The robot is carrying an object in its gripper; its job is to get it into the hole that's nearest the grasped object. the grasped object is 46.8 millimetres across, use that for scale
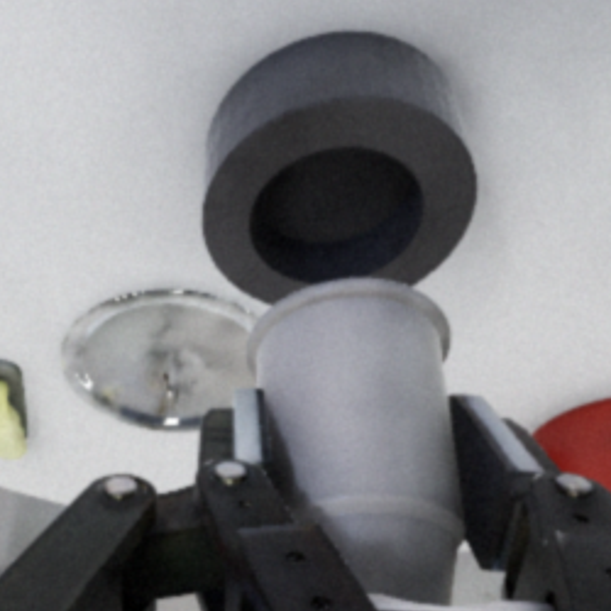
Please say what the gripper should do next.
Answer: Move the object 13 mm farther from the camera. Then guide it straight in.
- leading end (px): (344, 344)
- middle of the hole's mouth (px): (334, 222)
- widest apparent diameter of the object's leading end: 203 px
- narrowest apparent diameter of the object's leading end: 125 px
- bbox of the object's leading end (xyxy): [247, 273, 448, 400]
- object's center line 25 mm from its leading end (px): (352, 432)
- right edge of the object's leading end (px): (448, 332)
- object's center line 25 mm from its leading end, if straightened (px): (352, 432)
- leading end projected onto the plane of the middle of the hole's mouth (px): (329, 186)
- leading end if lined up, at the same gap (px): (349, 377)
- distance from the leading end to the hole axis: 13 mm
